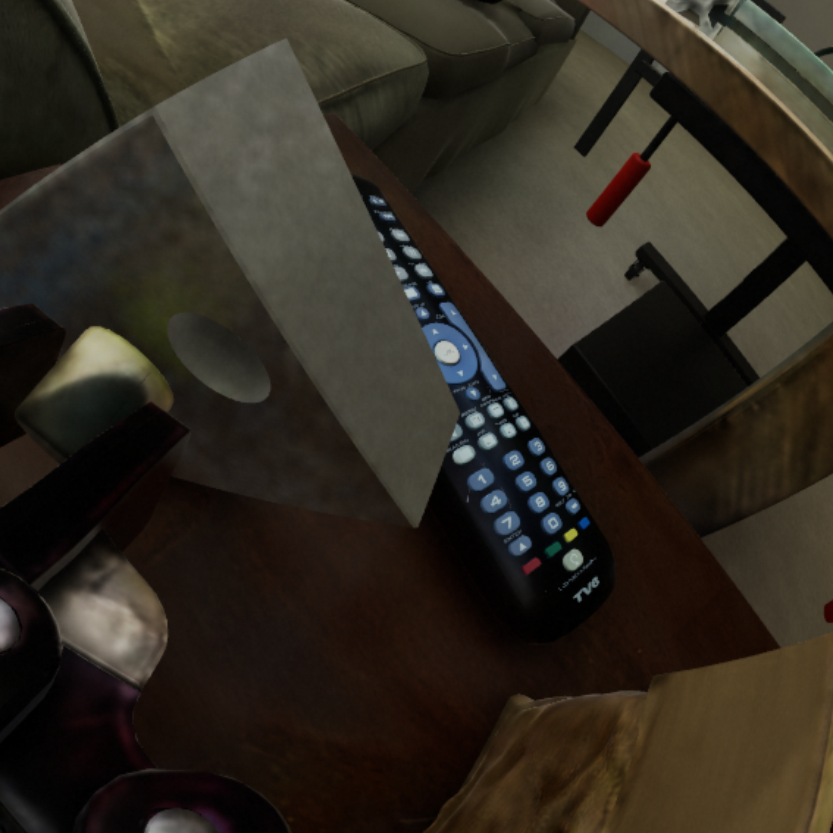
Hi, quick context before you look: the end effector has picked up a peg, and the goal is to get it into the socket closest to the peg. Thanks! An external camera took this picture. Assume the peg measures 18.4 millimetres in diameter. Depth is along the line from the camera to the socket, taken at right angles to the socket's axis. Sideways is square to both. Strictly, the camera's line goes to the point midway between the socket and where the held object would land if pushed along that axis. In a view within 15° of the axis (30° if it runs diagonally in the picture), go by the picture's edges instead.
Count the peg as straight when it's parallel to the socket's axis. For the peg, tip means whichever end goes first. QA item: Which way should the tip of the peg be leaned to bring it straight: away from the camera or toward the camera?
The tip should be leaned 4° away from the camera.
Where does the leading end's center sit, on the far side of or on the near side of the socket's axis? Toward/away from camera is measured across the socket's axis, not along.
far side
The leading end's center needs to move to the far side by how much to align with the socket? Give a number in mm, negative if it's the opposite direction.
-8
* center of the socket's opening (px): [216, 360]
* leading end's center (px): [132, 364]
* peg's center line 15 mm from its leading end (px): [75, 434]
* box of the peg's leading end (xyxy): [90, 322, 177, 403]
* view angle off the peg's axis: 72 degrees
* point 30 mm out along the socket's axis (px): [100, 516]
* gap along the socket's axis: 7 mm
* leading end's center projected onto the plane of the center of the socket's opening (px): [155, 337]
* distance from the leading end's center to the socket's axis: 13 mm
